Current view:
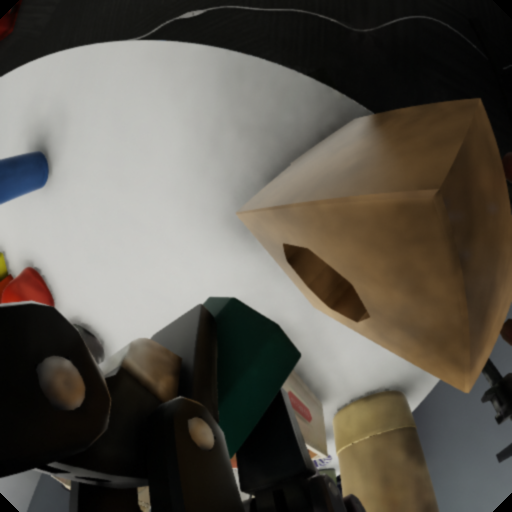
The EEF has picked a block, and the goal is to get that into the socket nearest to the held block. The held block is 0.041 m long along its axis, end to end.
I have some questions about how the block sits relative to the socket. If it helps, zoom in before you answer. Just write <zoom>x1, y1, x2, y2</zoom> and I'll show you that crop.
<zoom>140, 210, 430, 500</zoom>
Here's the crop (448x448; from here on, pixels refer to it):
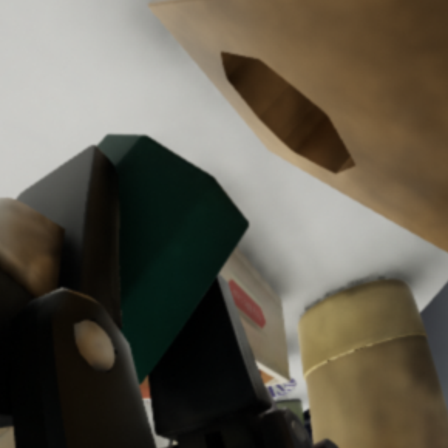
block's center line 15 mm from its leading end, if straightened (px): [133, 231]
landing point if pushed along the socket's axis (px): [262, 103]
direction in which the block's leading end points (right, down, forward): [0.56, -0.62, 0.55]
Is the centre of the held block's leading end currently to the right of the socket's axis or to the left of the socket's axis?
left
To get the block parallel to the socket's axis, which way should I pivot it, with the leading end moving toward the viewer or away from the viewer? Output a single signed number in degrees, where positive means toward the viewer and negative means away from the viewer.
23
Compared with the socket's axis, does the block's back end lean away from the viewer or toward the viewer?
toward
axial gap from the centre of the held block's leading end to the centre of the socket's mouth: 28.9 mm
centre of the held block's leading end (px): [178, 189]
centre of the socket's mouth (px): [285, 118]
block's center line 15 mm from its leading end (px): [139, 239]
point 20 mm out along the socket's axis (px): [225, 182]
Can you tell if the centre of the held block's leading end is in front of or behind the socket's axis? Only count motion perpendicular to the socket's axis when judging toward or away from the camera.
behind
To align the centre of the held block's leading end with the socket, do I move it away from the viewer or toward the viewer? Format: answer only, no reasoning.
toward
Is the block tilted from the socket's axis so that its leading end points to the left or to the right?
left
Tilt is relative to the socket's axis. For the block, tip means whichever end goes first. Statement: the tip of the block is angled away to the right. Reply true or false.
false
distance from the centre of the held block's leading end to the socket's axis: 7.6 mm
